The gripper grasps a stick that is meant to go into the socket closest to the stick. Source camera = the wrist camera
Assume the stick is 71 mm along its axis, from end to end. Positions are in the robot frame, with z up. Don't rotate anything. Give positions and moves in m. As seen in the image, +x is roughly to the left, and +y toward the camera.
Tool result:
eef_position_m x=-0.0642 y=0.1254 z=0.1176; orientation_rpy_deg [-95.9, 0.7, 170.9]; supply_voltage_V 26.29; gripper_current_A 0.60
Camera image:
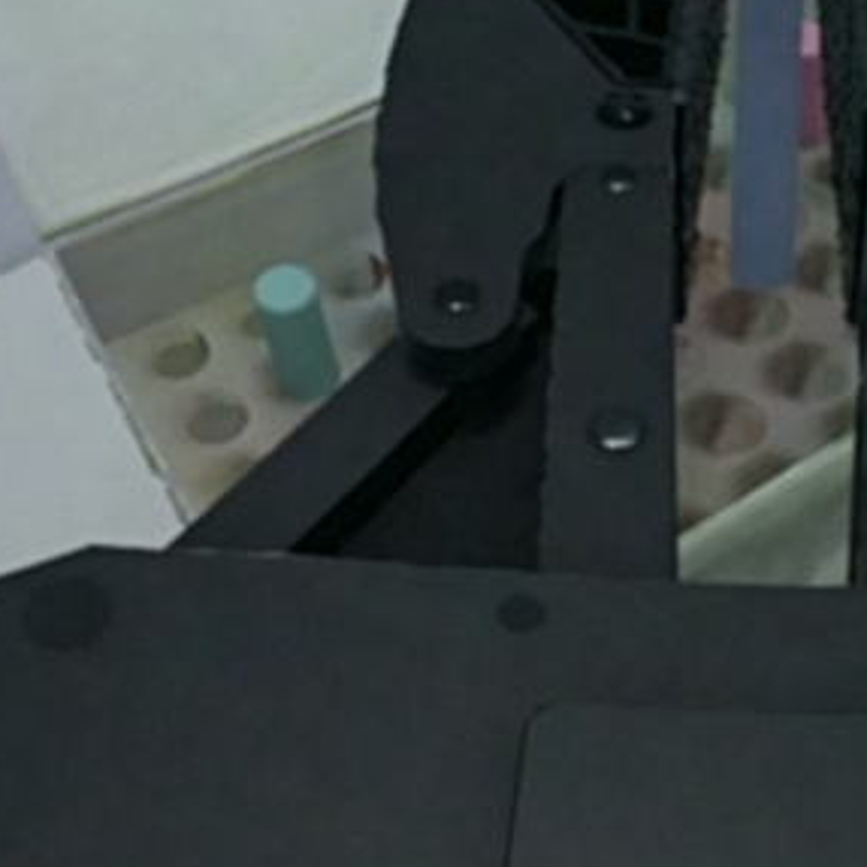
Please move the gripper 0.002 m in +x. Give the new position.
x=-0.0622 y=0.1254 z=0.1176
